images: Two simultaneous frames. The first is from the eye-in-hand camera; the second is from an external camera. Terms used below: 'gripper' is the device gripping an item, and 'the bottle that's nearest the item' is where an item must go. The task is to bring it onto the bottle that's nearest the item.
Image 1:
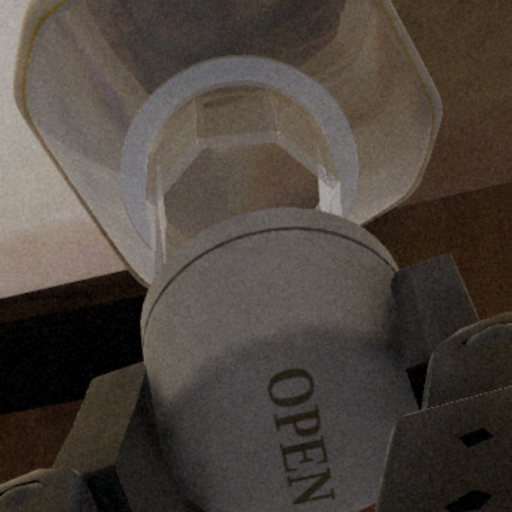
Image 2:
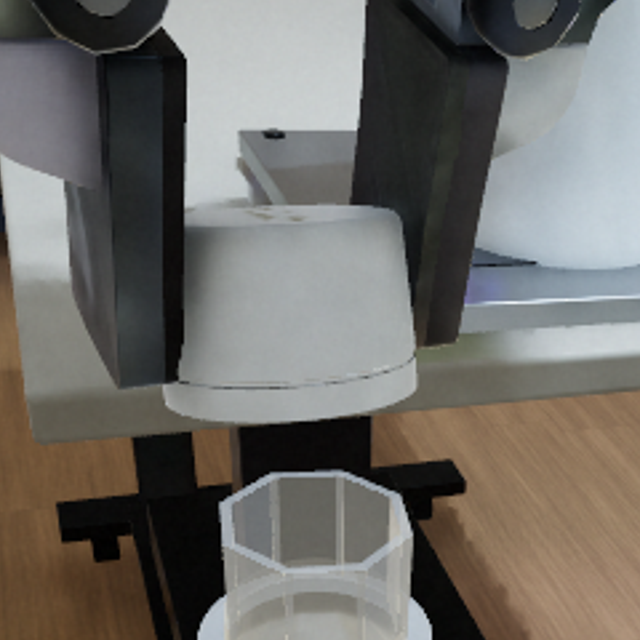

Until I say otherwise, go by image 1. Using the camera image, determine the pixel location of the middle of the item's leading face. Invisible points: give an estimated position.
(272, 318)

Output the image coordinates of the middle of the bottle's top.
(245, 228)

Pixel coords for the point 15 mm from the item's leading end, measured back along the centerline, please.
(292, 403)

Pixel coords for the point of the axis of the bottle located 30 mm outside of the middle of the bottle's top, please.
(257, 332)

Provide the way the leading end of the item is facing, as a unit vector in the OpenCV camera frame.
[-0.11, -0.67, 0.74]

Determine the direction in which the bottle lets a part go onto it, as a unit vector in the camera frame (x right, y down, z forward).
[-0.03, -0.49, 0.87]

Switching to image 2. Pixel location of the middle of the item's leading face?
(293, 392)

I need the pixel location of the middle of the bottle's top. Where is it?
(316, 518)

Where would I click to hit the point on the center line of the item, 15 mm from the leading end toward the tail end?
(280, 268)

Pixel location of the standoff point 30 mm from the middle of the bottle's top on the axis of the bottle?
(313, 297)

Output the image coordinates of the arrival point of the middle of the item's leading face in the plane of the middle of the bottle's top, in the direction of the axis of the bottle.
(296, 498)

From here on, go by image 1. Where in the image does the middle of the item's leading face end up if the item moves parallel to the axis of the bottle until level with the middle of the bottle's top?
(265, 266)

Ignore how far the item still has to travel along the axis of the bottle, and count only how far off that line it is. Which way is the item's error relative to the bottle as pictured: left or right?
Right

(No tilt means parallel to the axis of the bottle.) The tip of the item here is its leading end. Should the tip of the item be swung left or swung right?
It should be swung right.

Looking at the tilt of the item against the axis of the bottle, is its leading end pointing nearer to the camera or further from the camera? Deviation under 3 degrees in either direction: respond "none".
Nearer

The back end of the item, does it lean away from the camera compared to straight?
Yes

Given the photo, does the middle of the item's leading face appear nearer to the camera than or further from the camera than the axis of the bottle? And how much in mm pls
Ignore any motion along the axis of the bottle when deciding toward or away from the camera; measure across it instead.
5.4 mm further
